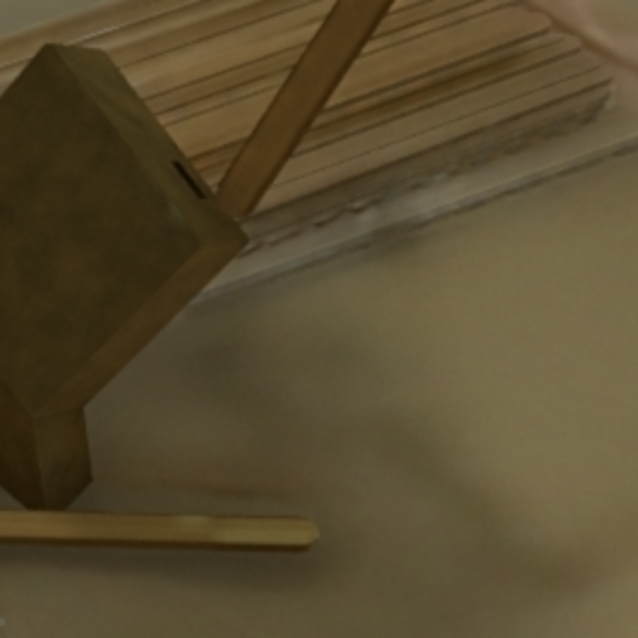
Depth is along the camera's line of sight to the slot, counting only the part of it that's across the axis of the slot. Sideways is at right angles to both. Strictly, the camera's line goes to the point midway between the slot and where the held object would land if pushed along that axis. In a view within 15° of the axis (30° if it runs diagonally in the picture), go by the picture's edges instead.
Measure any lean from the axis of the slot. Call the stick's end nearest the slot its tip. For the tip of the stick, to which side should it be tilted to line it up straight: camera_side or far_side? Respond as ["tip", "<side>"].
["tip", "camera_side"]

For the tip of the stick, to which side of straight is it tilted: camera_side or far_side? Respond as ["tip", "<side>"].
["tip", "far_side"]

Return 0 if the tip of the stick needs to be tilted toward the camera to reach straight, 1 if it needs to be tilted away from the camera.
0

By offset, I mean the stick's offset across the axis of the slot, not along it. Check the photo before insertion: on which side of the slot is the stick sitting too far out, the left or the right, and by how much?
The right, 5.6 mm

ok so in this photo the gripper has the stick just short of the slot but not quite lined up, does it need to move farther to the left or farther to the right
farther to the left

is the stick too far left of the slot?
no

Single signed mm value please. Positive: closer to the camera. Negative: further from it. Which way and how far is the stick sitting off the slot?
1.4

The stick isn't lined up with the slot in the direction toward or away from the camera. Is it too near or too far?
Too near

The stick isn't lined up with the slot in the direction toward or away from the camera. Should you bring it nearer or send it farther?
Farther

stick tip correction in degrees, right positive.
-10.1

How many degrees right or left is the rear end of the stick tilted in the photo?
10.1° left.

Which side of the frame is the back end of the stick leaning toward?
Left
